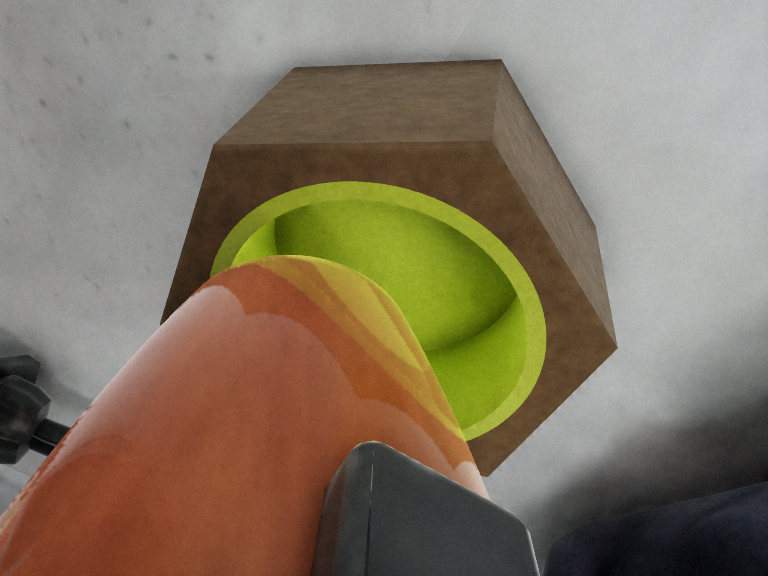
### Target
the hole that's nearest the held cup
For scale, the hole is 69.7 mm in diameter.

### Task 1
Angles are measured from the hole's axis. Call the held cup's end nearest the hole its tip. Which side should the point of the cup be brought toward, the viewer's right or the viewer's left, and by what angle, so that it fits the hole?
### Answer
The viewer's right, 11°
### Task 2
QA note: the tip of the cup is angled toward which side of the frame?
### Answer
Left
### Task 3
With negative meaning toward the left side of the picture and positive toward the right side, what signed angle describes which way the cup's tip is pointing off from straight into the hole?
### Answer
-11°
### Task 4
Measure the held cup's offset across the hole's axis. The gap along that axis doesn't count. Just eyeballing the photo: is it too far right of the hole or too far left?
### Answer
It's too far left.
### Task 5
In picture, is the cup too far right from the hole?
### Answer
No
